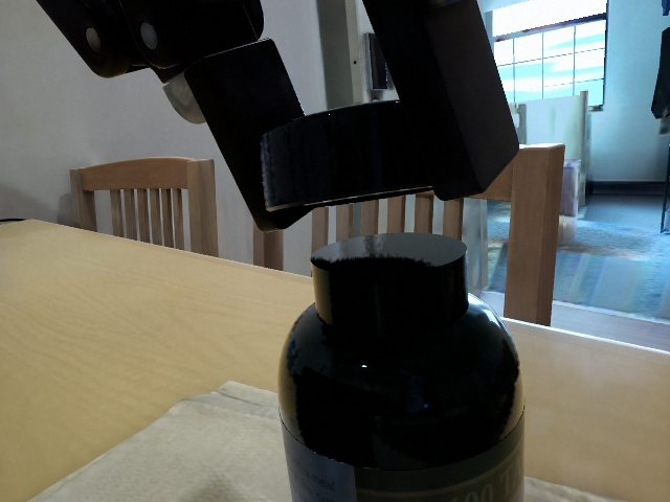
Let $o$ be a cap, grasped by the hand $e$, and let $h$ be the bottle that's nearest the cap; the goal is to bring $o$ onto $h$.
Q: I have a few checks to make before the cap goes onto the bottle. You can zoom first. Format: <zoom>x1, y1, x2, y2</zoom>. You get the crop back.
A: <zoom>280, 80, 590, 390</zoom>
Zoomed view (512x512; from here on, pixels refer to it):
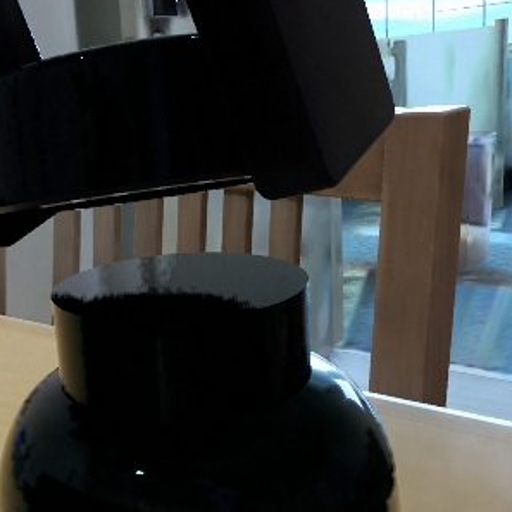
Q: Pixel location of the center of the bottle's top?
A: x=176, y=281
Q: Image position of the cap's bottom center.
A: x=146, y=196
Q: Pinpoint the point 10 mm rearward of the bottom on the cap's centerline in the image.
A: x=134, y=111
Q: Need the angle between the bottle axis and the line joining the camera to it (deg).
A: 75
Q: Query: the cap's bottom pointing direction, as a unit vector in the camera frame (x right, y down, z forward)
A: [0.14, 0.99, 0.07]
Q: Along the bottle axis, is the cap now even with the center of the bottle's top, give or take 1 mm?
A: No
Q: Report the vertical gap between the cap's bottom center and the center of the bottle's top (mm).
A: 10.3
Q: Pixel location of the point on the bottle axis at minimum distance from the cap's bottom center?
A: x=170, y=196
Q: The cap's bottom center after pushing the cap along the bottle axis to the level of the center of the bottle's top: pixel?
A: x=153, y=280
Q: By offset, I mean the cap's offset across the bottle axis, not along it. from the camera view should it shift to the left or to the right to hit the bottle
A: to the right
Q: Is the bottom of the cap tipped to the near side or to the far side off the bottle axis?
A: Near side
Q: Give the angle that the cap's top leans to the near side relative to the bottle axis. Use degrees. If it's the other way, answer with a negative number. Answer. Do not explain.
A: -10
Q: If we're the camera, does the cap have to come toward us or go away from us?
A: toward us
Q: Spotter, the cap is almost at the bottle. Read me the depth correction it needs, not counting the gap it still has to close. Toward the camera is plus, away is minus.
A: +1.7 mm
